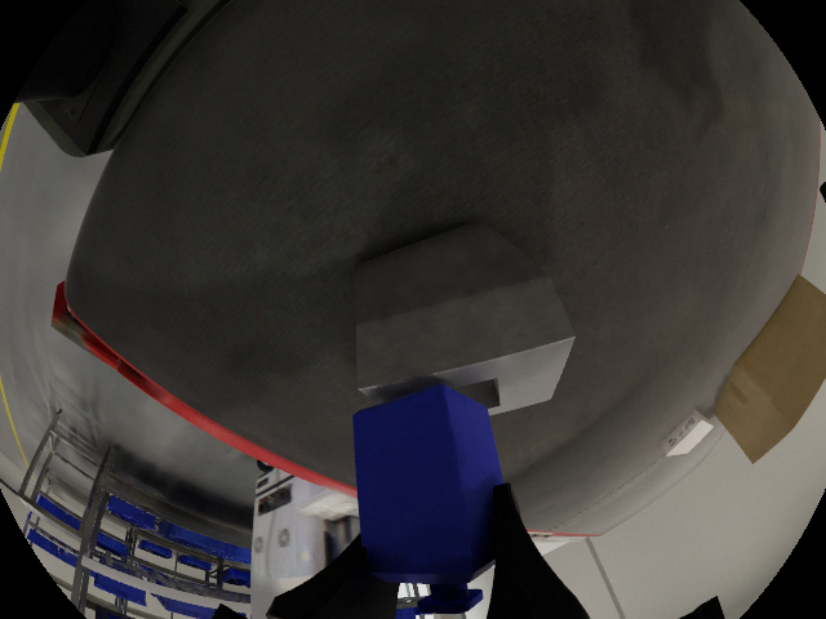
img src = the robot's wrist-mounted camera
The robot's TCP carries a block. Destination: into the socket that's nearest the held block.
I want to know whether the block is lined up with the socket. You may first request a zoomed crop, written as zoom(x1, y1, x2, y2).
zoom(210, 169, 660, 619)
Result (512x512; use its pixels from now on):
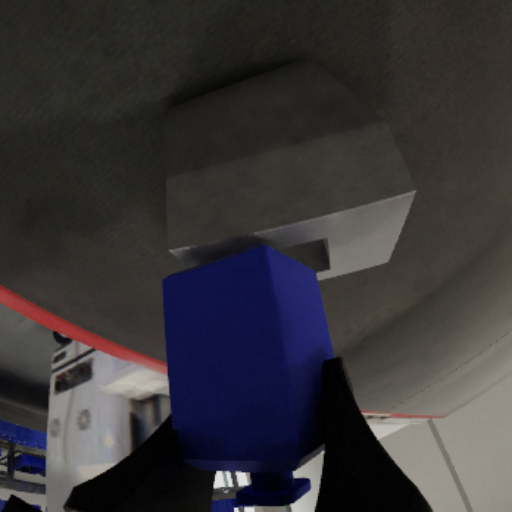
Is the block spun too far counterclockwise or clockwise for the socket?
Counterclockwise
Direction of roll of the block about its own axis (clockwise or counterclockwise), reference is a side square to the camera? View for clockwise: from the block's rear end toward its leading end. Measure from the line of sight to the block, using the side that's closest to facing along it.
Counterclockwise
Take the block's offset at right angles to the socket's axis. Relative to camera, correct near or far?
Far
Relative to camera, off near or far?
Near
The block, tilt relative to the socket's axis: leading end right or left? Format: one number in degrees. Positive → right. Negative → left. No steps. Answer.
-1
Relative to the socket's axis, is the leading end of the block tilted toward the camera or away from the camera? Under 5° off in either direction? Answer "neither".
neither
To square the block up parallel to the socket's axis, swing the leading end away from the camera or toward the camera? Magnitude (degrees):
1° toward
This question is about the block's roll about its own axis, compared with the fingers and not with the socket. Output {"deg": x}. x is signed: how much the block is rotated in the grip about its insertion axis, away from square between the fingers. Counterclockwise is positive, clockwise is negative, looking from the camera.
{"deg": 9}
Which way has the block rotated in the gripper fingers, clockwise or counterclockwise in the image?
Counterclockwise
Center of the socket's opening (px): [277, 267]
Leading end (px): [242, 272]
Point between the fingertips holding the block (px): [271, 384]
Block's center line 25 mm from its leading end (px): [251, 333]
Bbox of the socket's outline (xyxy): [210, 237, 330, 288]
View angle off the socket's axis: 73°
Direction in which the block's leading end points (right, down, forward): [-0.12, -0.79, 0.60]
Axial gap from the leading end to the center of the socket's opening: 5.4 mm
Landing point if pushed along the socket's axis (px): [240, 260]
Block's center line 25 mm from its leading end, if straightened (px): [250, 333]
